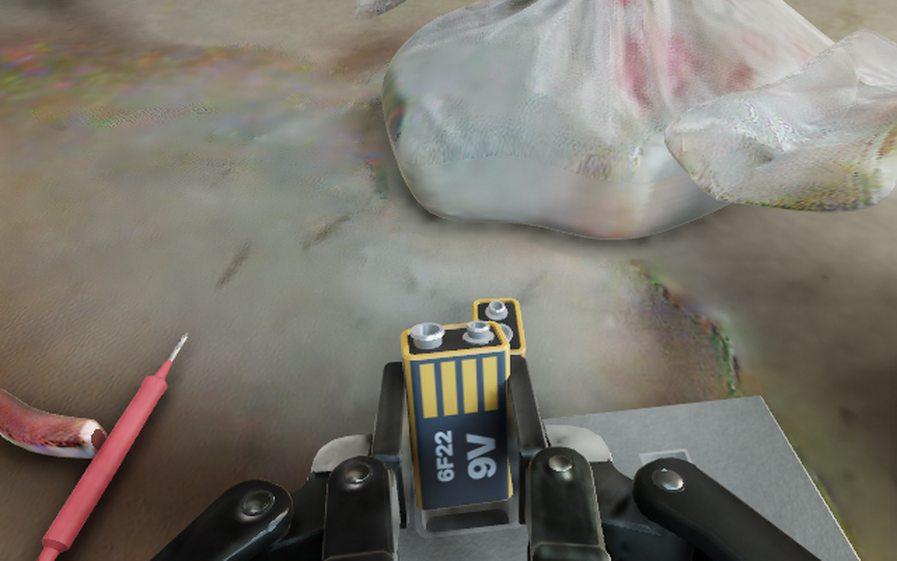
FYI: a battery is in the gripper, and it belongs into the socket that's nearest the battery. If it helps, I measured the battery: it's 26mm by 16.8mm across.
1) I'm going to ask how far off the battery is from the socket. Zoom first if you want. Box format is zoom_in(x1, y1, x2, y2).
zoom_in(190, 191, 560, 561)
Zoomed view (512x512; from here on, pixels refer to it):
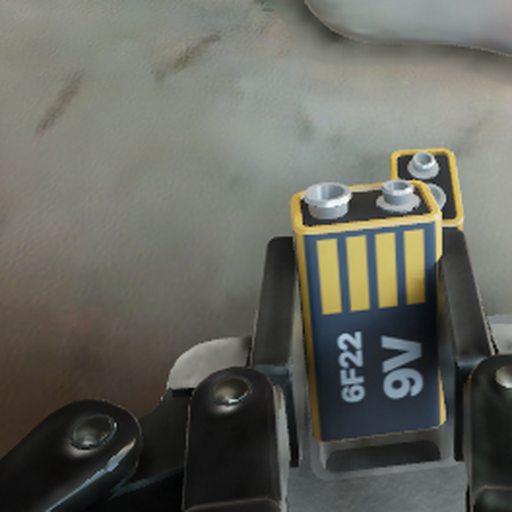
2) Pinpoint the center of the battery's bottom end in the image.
(375, 407)
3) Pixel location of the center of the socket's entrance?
(384, 423)
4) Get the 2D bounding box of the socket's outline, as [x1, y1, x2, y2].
[315, 376, 457, 474]
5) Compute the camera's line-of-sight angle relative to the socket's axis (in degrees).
26
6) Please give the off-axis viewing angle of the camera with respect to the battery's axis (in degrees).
50
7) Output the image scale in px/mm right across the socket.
4.9
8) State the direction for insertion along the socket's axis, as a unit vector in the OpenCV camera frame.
[0.04, 0.73, 0.68]
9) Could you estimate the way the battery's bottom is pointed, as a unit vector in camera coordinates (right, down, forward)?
[0.05, 0.94, 0.34]
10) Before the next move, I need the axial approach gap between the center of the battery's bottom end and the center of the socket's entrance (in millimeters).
7.0
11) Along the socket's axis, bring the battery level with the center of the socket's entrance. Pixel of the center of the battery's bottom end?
(375, 424)
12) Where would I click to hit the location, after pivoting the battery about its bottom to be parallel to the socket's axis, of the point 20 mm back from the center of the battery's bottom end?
(372, 354)
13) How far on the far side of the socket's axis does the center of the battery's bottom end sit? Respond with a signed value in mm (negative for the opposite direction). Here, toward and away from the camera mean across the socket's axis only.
-0.2
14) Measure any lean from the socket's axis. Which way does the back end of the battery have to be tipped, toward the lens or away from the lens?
Toward the lens
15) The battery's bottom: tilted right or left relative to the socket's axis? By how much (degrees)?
1° right
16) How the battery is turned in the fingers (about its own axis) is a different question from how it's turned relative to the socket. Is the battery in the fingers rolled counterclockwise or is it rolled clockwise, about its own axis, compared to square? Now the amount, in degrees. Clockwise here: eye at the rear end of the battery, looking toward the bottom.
7° counterclockwise
